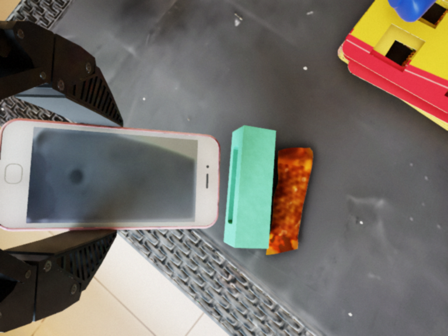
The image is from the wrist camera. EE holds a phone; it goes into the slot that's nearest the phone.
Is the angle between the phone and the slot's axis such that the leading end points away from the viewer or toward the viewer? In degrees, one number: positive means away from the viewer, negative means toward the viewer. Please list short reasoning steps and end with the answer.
If it were straight, the phone would be seen about 73° from end-on
It's seen about 73° from end-on
Its back end leans 73 - 73 = 0°
Answer: 0
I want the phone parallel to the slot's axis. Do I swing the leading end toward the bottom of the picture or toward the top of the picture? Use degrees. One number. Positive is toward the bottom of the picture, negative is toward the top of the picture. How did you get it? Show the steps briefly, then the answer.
Leading end at (218, 181)
50 mm back along its center line: (150, 179)
If it were straight, that would be at (150, 174)
The difference has a component of 4.5 px toward the bottom of the picture
At about 1.42 px/mm, that's 4.5 / 1.42 = 3.2 mm
Its back end leans asin(3.2 / 50) = 4° that way, so its leading end points toward the top of the picture
Answer: +4
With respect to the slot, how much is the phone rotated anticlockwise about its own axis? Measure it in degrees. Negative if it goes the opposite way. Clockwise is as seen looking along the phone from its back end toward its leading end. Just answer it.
-1
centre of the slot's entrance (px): (233, 183)
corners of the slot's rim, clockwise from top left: (233, 146), (238, 144), (232, 224), (227, 222)
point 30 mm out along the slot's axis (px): (200, 180)
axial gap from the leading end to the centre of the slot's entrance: 23.7 mm
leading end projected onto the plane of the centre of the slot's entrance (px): (247, 184)
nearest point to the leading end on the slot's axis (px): (207, 181)
